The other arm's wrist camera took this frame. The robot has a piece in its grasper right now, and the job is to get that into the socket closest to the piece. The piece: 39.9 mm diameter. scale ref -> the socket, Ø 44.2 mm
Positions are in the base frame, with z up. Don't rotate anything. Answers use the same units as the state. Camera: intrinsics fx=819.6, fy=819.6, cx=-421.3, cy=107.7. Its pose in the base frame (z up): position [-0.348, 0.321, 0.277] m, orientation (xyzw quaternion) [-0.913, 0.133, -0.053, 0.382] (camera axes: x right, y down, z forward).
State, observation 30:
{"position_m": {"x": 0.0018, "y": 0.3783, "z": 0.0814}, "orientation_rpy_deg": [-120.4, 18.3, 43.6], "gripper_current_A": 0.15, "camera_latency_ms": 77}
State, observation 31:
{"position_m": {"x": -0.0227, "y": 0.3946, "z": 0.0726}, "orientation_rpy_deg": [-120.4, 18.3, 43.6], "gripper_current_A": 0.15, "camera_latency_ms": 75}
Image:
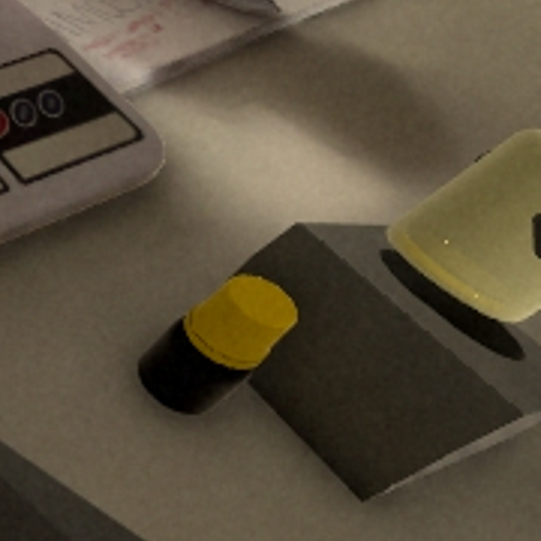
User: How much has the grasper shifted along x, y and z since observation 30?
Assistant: {"x": -0.0245, "y": 0.0163, "z": -0.0088}
